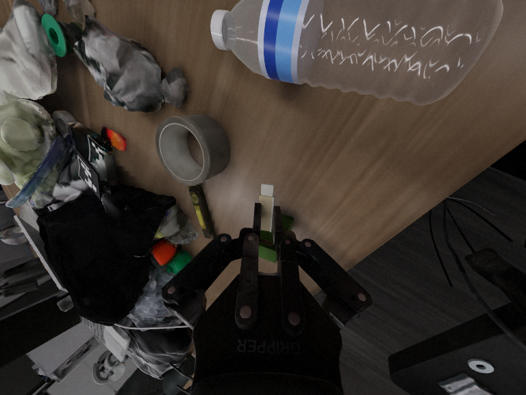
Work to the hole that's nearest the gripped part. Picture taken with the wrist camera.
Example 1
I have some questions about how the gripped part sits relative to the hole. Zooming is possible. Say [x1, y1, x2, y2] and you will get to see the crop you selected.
[230, 160, 330, 260]
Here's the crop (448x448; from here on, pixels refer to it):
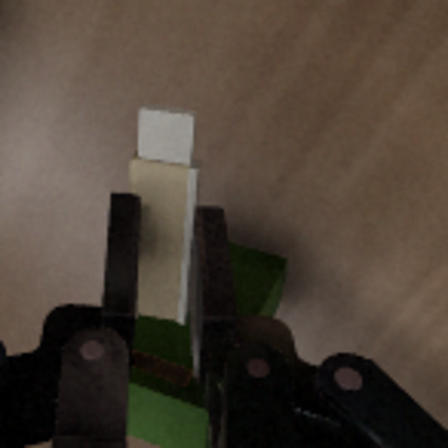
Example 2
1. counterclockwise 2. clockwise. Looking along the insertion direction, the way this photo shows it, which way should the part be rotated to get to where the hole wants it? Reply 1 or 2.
2
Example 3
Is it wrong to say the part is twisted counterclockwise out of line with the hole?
No
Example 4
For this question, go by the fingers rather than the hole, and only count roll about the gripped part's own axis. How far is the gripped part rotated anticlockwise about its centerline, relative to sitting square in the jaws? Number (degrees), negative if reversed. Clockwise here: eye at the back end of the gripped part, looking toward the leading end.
-13
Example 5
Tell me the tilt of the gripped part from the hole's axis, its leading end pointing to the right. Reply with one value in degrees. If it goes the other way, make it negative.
+1
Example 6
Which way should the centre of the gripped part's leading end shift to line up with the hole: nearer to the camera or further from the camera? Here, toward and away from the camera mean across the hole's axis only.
Further
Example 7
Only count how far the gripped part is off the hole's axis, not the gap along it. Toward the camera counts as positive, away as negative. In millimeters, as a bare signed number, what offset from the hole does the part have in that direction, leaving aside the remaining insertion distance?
4
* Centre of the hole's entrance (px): [158, 367]
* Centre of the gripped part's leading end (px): [156, 313]
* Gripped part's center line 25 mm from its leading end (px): [161, 229]
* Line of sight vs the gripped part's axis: 50°
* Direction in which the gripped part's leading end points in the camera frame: [-0.04, 0.87, 0.49]
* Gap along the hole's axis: 21 mm
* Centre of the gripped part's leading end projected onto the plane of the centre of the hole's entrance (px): [150, 377]
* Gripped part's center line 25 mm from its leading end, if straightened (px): [163, 227]
